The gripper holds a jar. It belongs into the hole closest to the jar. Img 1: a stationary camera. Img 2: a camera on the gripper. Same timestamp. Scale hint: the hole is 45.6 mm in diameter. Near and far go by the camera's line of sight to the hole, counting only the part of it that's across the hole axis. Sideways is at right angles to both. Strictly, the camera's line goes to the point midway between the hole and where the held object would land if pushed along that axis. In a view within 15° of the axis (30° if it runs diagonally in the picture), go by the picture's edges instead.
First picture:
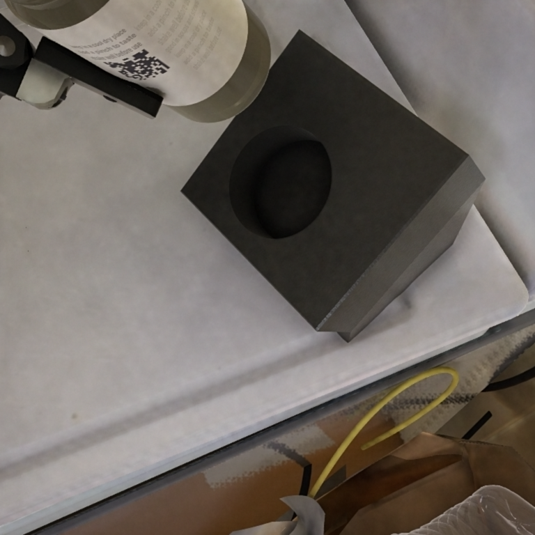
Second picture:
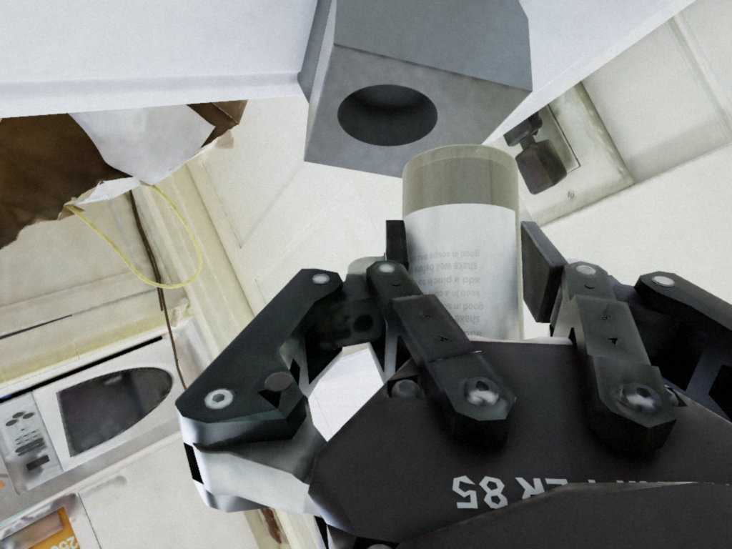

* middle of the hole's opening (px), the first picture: (278,181)
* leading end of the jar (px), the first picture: (217,65)
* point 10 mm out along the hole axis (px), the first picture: (266,176)
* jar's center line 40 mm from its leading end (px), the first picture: (156,15)
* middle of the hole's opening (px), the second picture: (387,118)
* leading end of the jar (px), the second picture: (458,167)
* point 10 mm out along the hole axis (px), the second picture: (386,137)
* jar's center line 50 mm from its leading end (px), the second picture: (460,295)
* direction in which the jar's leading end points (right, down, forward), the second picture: [0.02, -0.98, 0.17]
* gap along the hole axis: 35.9 mm
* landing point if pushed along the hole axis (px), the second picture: (457,88)
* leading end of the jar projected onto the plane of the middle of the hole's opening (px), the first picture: (264,99)

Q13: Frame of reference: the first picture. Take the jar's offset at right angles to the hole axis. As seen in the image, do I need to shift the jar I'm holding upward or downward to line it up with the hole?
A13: downward

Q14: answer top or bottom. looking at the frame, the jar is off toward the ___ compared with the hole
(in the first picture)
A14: top

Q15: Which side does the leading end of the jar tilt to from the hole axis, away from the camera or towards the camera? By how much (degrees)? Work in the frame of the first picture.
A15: away, 5.5 deg

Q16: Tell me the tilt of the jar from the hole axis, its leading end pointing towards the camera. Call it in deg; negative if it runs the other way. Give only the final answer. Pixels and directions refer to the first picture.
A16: -5.5

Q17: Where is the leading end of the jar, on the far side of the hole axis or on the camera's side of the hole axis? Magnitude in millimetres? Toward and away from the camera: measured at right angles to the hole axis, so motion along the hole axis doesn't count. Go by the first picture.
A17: far side, 25.1 mm

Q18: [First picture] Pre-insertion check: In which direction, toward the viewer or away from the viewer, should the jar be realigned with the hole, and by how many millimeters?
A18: Toward the viewer, 25.1 mm
